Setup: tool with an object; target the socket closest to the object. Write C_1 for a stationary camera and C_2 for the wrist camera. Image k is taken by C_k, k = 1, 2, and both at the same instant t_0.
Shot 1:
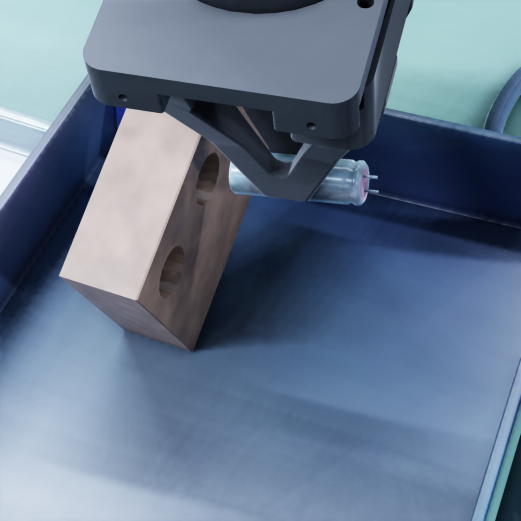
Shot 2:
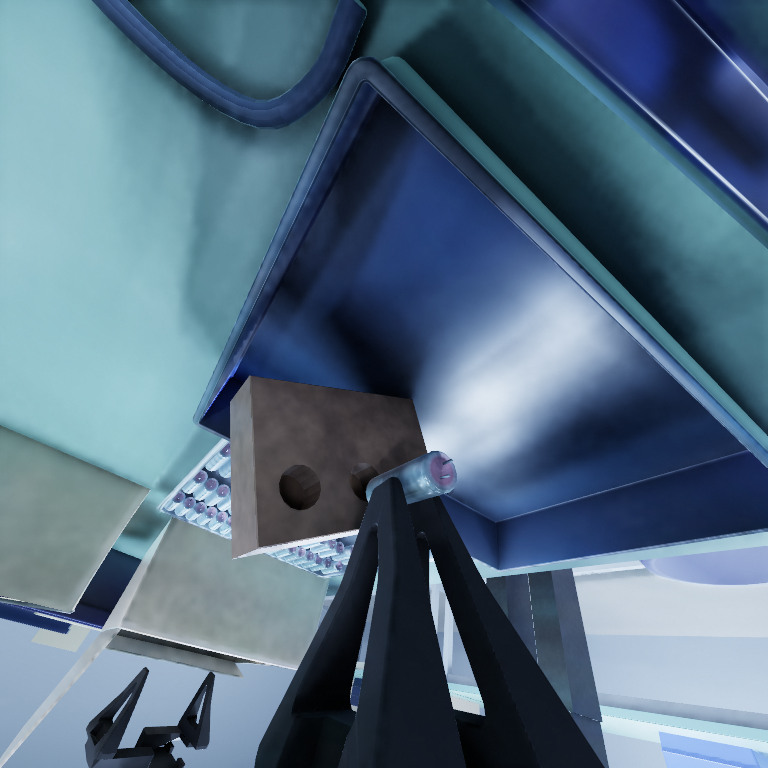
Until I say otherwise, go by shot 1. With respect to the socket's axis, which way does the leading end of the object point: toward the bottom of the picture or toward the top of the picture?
Down

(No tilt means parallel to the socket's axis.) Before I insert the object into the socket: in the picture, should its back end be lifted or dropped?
Dropped

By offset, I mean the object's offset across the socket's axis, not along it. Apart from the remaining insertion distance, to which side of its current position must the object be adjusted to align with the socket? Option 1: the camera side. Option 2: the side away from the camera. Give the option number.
2

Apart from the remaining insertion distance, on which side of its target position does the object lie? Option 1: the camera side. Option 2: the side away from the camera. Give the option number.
1
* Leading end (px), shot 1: (235, 171)
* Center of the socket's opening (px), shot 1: (207, 179)
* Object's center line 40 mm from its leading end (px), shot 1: (362, 183)
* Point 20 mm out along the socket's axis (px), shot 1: (266, 196)
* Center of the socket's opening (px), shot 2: (366, 481)
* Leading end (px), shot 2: (379, 493)
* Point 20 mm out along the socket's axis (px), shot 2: (394, 468)
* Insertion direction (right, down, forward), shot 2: [-0.62, 0.47, 0.63]
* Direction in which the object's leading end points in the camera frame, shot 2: [-0.50, 0.43, 0.75]
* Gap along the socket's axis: 10.4 mm
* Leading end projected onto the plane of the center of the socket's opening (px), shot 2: (364, 500)
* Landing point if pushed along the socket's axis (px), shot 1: (204, 163)
